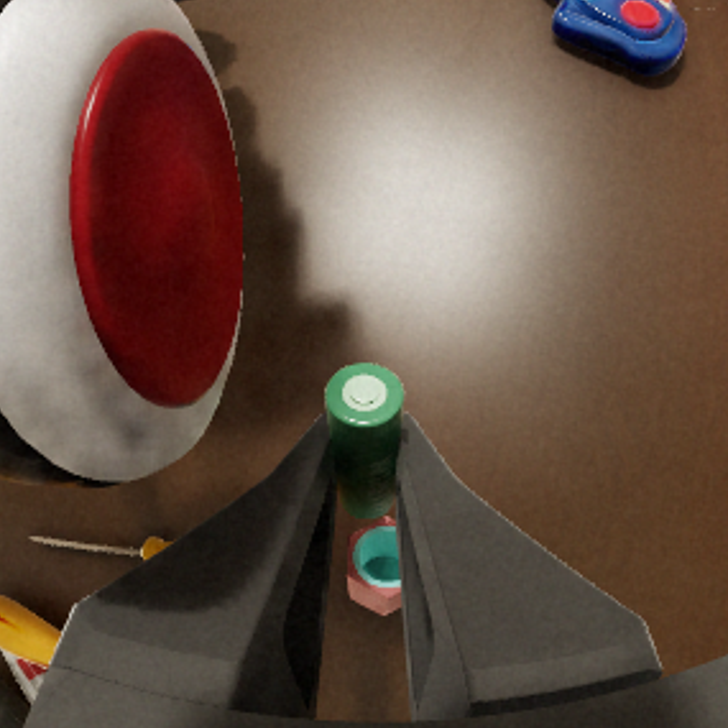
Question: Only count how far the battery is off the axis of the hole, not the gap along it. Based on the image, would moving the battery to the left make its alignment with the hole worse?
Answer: Yes

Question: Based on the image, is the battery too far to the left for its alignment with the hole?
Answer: Yes

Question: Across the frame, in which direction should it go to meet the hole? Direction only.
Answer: right

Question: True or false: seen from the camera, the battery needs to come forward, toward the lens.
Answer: True

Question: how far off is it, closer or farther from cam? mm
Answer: farther, 8.3 mm
